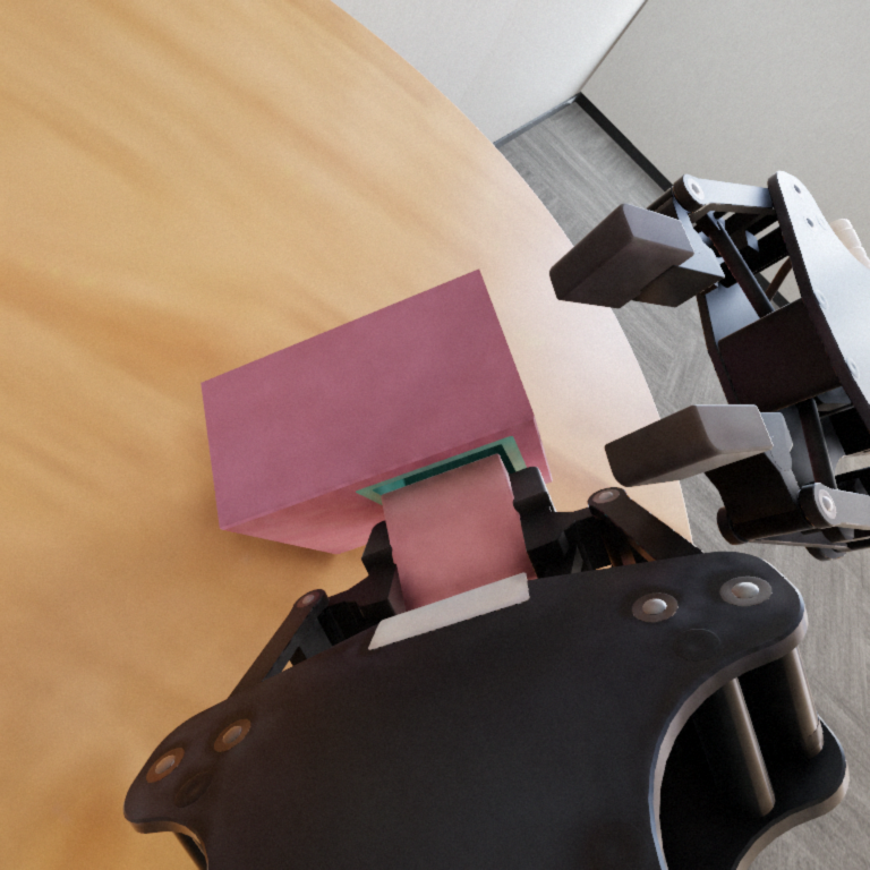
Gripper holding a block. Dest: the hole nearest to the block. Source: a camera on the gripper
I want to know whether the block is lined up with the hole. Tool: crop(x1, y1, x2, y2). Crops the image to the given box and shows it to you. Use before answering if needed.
crop(300, 390, 600, 690)
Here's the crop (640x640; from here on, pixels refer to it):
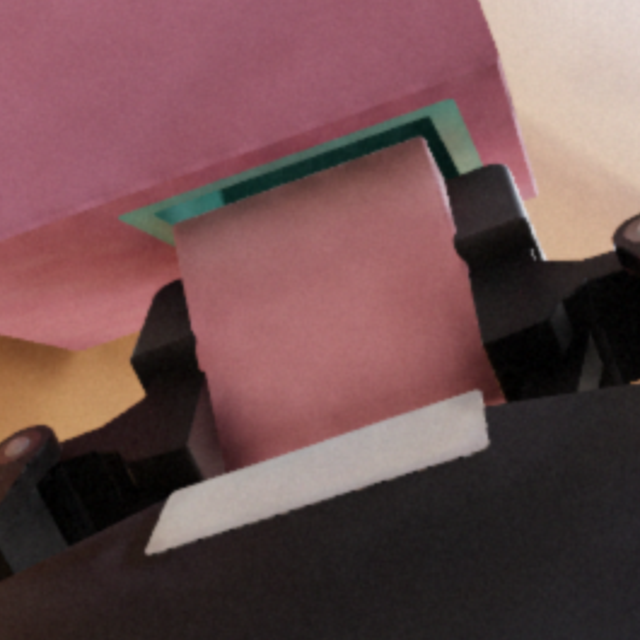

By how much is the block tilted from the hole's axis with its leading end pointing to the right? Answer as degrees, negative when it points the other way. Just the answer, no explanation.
1

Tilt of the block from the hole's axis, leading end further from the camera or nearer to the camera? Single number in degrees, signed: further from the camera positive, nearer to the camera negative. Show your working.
If it were straight, the block would be seen about 76° from end-on
It's seen about 65° from end-on
Its back end leans 76 - 65 = 11° nearer to the camera, so its leading end points further from the camera
=> 11

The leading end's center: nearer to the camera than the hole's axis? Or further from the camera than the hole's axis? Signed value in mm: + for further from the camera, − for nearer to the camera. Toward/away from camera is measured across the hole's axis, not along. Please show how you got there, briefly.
Leading end at [329, 226], hole at [322, 197]
Gap along the axis ≈ 3.0 mm
Pushed straight in, it lands at [322, 203]
Its miss has a component of 6.0 px further from the camera
Scale that way ≈ 2.24 px/mm
Offset = 6.0 / 2.24 = 2.7 mm
=> 2.7

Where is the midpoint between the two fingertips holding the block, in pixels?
[353, 302]

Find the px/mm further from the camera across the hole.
2.3

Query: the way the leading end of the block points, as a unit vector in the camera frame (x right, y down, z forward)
[-0.22, -0.83, 0.52]

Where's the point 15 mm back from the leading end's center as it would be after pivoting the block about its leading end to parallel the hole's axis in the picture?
[365, 346]
